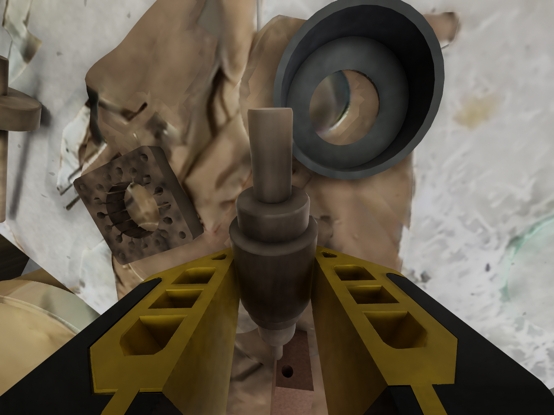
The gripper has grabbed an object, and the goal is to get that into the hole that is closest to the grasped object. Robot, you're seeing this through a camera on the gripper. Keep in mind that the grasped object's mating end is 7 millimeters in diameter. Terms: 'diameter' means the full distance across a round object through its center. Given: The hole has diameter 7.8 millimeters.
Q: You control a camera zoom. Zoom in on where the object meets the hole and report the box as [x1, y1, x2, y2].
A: [220, 300, 320, 400]
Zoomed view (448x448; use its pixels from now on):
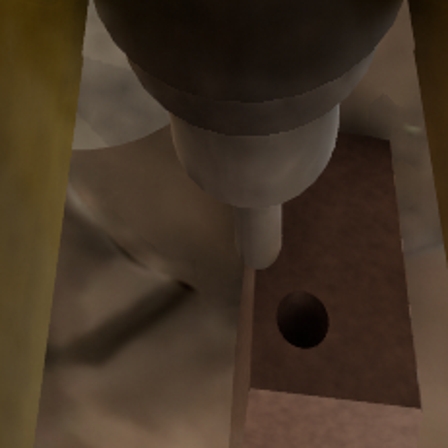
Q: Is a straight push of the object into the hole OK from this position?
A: No. Tilt the object's rear end 4° right and 15° away from the camera, pivoting on its leading end. Move the object 7.7 mm right and 3.9 mm towards the camera. Then guide it straight in.
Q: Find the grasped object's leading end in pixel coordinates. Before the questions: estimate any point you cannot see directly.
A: (258, 243)
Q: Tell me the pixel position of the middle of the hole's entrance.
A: (302, 318)
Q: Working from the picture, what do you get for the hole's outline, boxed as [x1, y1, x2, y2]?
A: [276, 291, 329, 348]
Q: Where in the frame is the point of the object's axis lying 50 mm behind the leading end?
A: (252, 33)
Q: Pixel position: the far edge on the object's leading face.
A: (262, 217)
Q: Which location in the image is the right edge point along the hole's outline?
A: (329, 325)
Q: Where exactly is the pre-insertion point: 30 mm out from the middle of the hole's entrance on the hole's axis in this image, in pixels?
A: (326, 153)
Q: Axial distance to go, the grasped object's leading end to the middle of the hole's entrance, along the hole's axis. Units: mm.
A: 7.1 mm
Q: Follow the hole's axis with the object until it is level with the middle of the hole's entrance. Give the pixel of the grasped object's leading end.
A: (254, 279)
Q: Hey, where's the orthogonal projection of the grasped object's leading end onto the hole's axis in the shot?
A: (307, 281)
